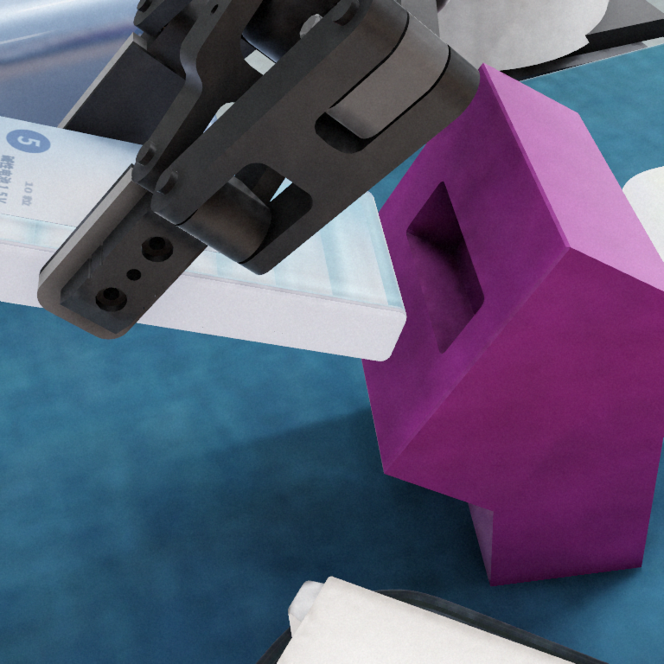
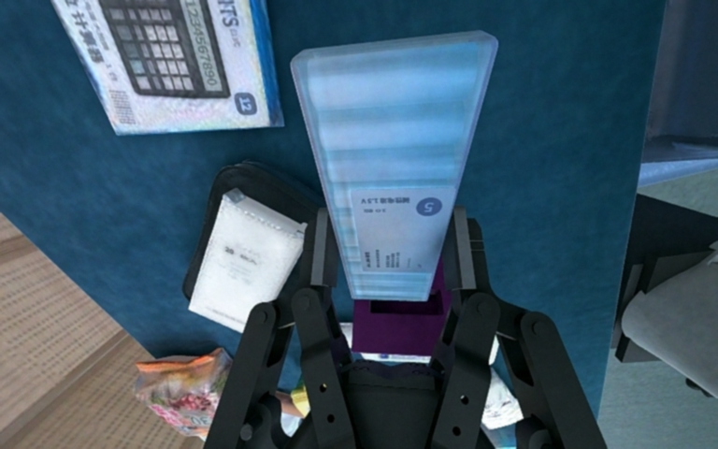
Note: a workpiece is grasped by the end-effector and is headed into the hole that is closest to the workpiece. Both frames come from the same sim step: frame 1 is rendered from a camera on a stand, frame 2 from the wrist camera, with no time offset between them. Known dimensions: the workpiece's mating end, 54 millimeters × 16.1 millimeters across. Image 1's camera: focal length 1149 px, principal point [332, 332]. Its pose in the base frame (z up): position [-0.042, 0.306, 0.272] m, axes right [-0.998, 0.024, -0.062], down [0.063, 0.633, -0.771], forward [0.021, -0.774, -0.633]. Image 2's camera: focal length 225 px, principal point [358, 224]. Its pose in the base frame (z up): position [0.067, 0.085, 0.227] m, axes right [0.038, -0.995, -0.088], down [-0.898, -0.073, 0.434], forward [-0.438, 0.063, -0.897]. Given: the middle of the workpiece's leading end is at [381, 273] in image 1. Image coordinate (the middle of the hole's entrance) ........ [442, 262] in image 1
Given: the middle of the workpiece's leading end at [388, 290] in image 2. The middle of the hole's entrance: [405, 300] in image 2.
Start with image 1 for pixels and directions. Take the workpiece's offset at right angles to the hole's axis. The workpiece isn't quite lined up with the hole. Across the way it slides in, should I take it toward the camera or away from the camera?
away
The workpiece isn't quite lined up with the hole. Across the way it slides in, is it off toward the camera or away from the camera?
toward
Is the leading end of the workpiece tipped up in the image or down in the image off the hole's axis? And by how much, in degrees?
up, 12 degrees
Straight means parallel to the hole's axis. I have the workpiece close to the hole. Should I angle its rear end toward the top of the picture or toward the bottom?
Top
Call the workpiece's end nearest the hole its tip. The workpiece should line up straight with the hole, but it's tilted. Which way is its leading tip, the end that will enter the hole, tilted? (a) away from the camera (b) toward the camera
b
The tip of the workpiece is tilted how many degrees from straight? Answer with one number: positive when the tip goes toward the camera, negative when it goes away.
+5°
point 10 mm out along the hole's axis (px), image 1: [411, 249]
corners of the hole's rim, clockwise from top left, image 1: [442, 178], [485, 300], [440, 357], [405, 230]
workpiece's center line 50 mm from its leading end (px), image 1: [191, 236]
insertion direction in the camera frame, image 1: [0.85, 0.34, 0.39]
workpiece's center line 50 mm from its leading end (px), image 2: [388, 251]
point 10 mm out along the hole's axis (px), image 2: [406, 298]
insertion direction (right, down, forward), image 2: [0.09, 0.50, 0.86]
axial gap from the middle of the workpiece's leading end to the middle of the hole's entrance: 20.1 mm
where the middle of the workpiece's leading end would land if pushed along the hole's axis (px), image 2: [388, 297]
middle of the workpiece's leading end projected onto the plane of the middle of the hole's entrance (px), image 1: [445, 300]
